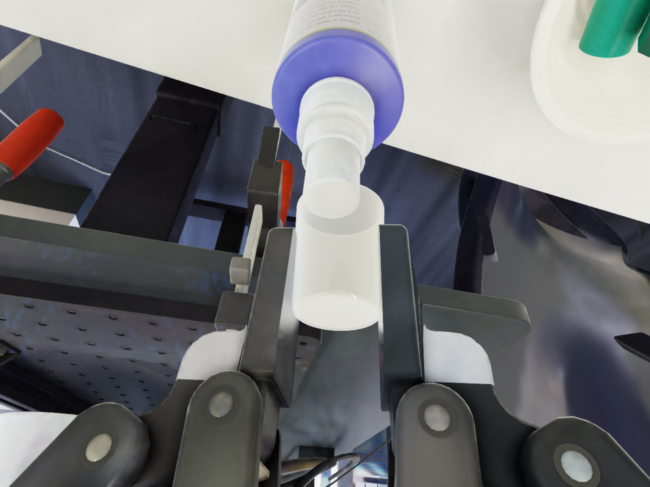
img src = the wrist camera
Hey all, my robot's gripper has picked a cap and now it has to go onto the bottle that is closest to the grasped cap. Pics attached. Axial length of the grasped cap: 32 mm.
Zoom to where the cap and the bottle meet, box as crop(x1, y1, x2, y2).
crop(230, 140, 440, 350)
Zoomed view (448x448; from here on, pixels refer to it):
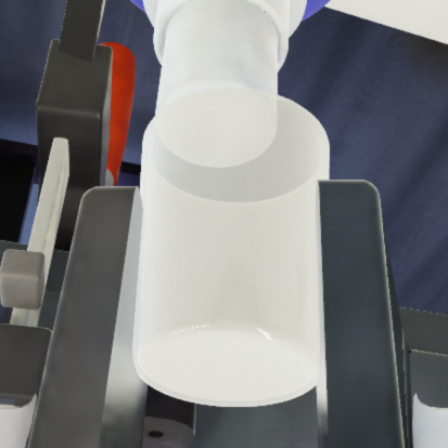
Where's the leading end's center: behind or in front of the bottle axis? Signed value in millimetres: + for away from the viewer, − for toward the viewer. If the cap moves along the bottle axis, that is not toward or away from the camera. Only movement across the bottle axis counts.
-2.9
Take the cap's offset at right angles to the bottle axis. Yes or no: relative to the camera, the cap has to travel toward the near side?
No
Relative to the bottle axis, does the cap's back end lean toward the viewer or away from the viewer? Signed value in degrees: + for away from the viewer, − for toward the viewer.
5.0
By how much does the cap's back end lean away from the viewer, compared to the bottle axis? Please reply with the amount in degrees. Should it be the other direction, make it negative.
5.0
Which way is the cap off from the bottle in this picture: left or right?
right
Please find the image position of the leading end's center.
(235, 151)
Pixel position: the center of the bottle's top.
(215, 128)
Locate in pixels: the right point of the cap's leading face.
(328, 155)
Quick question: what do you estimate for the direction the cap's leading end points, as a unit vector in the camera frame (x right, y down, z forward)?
[0.05, -0.83, 0.56]
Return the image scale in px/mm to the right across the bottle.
7.1
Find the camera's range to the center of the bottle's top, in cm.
11.5 cm
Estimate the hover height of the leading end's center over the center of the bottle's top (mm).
7.1
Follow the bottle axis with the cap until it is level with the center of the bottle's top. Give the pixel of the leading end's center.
(236, 114)
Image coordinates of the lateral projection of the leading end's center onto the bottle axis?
(213, 165)
